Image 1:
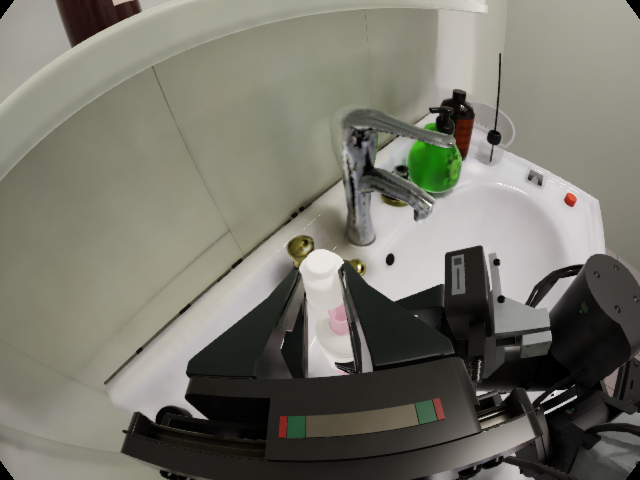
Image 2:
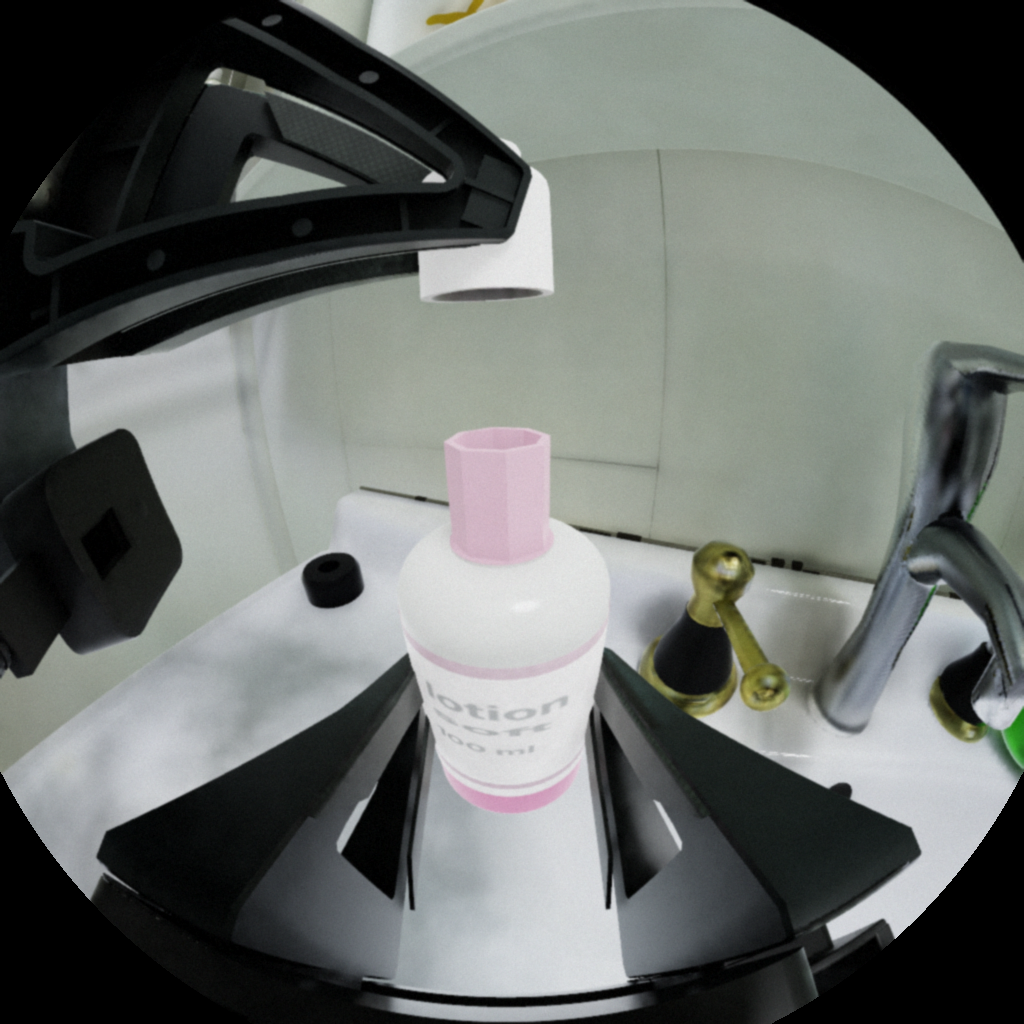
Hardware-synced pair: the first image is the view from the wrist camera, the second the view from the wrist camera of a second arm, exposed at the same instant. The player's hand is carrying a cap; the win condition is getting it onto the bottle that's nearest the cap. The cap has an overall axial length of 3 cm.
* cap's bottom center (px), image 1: [326, 290]
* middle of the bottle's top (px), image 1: [341, 310]
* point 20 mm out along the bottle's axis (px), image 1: [339, 295]
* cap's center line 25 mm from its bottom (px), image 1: [321, 265]
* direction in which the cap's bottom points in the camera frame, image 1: [0.13, 0.63, 0.77]
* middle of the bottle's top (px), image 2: [497, 437]
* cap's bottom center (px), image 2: [487, 295]
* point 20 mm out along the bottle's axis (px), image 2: [492, 321]
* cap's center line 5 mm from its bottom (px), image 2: [485, 268]
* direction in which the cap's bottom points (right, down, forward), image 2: [0.04, 0.90, 0.43]
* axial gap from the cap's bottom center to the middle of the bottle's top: 25 mm
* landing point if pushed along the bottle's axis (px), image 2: [492, 430]
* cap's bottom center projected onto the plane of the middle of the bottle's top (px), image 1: [331, 310]

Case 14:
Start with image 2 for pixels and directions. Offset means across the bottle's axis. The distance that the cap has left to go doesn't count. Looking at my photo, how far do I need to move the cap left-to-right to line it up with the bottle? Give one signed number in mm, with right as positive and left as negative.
+1 mm

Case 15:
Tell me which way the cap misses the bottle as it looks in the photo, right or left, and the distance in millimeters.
Left, 1 millimeter

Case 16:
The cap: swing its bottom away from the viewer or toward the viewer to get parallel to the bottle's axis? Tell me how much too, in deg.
toward, 0.8 degrees

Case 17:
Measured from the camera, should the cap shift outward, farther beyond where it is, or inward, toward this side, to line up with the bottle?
Inward

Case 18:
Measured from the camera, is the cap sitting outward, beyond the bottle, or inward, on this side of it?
Outward
